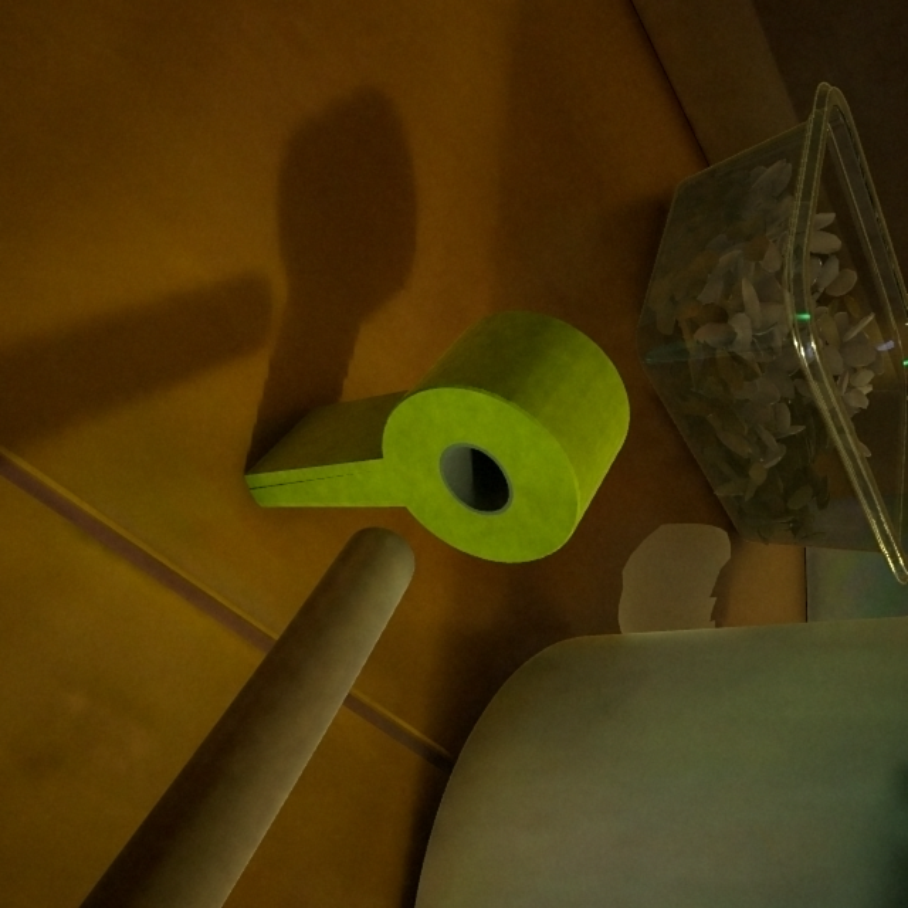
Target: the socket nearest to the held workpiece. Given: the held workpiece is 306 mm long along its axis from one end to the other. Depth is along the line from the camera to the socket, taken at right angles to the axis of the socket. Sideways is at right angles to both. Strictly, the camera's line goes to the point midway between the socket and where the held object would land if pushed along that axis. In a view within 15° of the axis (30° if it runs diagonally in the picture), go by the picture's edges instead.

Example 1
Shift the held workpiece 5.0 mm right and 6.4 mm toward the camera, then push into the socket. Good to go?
Not yet. Tilt the held workpiece's rear end 4° left and 11° away from the camera, pivoting on its leading end. Then make that move, and push it straight in.
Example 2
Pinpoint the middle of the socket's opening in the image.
[475, 479]
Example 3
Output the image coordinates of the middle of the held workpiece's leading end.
[386, 549]
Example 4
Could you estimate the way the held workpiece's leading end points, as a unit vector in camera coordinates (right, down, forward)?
[0.30, -0.49, 0.82]
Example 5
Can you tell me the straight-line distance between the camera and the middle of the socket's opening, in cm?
15.9 cm
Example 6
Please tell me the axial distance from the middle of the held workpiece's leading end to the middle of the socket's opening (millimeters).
18.5 mm
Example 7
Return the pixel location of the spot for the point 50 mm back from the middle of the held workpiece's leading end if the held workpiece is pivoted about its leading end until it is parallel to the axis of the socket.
[189, 805]
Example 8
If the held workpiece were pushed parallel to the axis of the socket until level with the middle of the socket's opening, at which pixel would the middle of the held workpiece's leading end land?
[437, 482]
